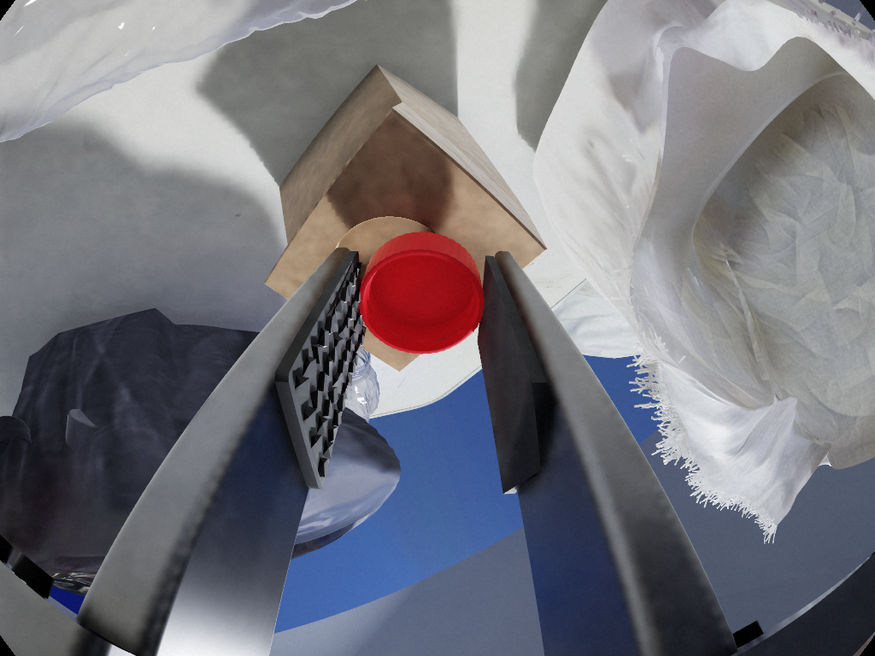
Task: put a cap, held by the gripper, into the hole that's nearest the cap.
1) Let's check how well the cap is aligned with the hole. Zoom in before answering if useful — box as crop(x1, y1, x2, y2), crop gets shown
crop(240, 100, 620, 480)
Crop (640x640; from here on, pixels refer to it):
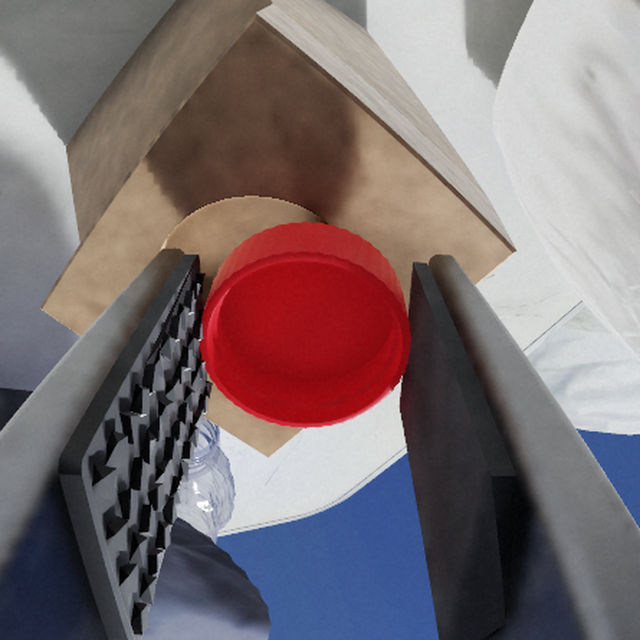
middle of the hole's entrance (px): (256, 295)
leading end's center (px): (307, 308)
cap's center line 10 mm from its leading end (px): (304, 343)
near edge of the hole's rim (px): (271, 197)
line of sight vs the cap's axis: 30.6°
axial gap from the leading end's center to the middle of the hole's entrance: 7 mm
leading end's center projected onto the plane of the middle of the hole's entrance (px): (309, 286)
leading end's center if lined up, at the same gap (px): (251, 317)

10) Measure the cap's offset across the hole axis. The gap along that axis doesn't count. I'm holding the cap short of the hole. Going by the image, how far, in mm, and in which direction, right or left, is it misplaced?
8 mm, right

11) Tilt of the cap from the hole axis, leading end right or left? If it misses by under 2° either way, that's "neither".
neither

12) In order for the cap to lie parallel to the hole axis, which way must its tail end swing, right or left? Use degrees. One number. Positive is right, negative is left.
-0.7

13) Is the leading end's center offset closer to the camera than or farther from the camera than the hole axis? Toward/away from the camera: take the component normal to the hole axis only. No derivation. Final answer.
closer
